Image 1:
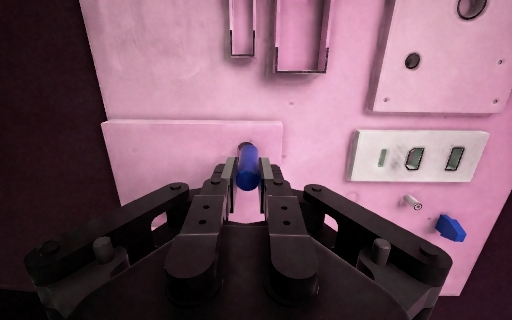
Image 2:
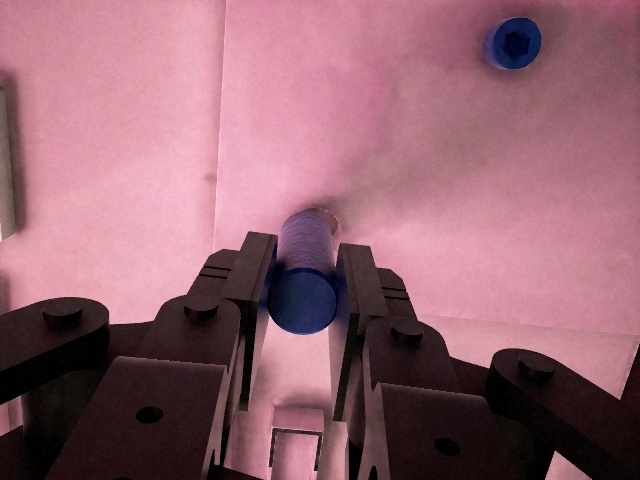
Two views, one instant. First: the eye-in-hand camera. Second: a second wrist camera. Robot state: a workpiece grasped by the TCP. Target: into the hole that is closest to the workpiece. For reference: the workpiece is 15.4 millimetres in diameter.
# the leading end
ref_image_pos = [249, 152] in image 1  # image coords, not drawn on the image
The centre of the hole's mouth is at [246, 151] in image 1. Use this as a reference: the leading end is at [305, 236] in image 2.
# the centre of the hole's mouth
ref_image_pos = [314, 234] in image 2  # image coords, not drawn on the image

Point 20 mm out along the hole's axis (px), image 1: [245, 159]
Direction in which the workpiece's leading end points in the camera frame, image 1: [0.00, -0.41, 0.91]
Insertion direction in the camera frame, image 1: [0.00, -0.37, 0.93]
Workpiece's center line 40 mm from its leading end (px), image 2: [303, 287]
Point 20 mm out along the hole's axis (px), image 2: [314, 257]
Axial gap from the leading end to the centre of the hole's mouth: 4 mm
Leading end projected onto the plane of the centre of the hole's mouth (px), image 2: [305, 232]
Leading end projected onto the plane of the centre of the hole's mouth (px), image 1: [249, 151]

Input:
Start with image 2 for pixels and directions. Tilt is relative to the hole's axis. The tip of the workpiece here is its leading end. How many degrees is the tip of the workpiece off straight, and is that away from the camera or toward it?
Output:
2°, away from the camera

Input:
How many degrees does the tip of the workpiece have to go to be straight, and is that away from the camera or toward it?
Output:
2°, toward the camera
